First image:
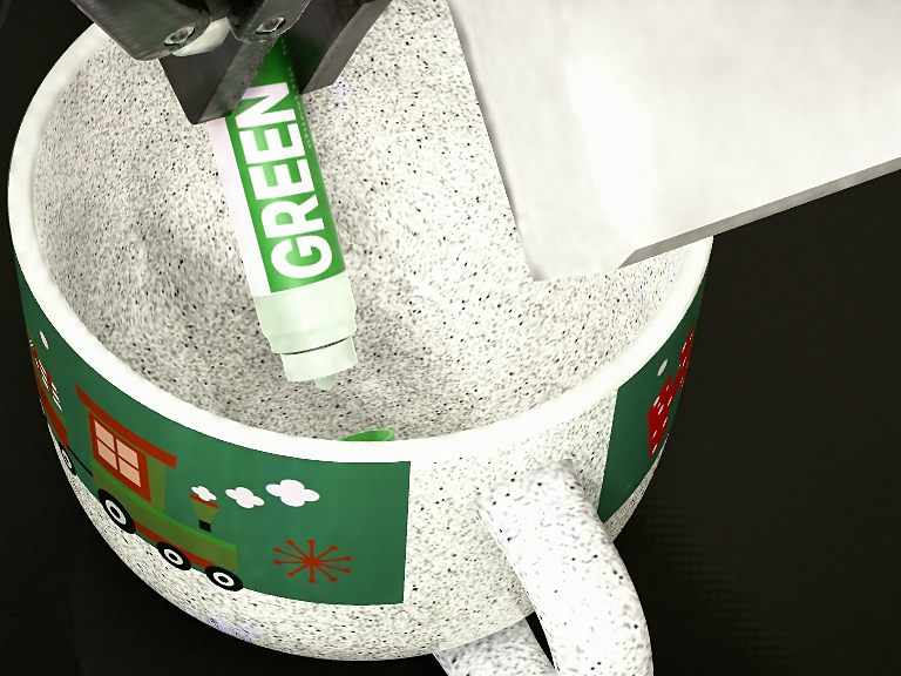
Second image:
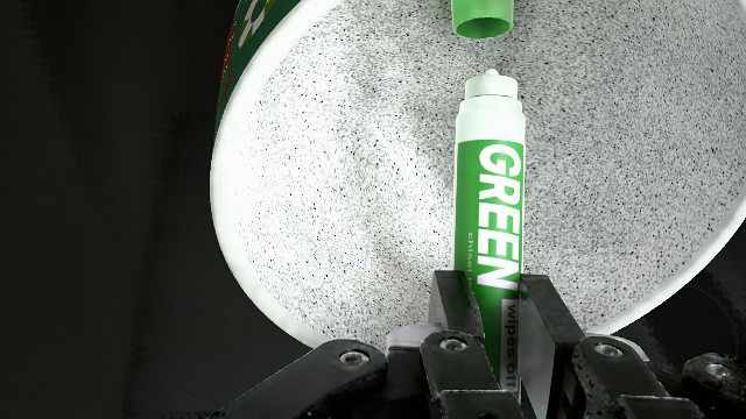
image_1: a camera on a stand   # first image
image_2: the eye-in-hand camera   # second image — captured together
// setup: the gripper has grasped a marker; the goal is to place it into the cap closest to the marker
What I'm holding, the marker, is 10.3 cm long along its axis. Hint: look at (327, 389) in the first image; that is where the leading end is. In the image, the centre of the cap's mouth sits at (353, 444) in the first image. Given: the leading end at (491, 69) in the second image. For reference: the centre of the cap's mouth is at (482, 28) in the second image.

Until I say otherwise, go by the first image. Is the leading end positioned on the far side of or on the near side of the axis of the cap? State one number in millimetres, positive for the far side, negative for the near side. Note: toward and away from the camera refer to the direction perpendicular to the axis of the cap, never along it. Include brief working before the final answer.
The first image: leading end at (327, 389), cap at (353, 444)
The second image: leading end at (491, 69), cap at (482, 28)
Let g be the gap along the axis, d the offset away from the first image's camera, and s the offset to the right in the first image
s ≈ -1.5 mm
In the first image it looks 11.0 mm out along the axis: 0.97 g + 0.23 d = 11.0
In the second image it looks 1.9 mm across the axis (right is positive): -0.58 d - 0.82 s = 1.9
Solving: g = 11.6 mm, d = -1.2 mm
=> -1.2
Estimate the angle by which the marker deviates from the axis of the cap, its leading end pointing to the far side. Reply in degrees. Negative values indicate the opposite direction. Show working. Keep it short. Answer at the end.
If it were straight, the marker would be seen about 78° from end-on
It's seen about 80° from end-on
Its back end leans 80 - 78 = 2° to the far side, so its leading end points to the near side
=> -2
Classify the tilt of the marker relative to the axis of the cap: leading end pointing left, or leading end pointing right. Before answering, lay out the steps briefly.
Leading end at (327, 389)
50 mm back along its center line: (258, 126)
If it were straight, that would be at (245, 130)
The difference has a component of 13.3 px right
At about 5.55 px/mm, that's 13.3 / 5.55 = 2.4 mm
Its back end leans asin(2.4 / 50) = 3° that way, so its leading end points left
=> Left
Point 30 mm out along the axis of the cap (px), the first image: (305, 292)
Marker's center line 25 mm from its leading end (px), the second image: (489, 162)
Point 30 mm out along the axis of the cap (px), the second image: (486, 138)
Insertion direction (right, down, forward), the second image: [-0.01, -0.99, 0.13]
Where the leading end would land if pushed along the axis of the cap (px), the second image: (490, 27)
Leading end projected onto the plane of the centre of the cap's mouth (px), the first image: (346, 448)
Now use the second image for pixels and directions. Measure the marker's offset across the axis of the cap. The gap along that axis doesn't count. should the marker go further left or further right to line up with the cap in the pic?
further left
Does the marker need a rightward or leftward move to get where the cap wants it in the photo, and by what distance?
Leftward, 1.9 mm
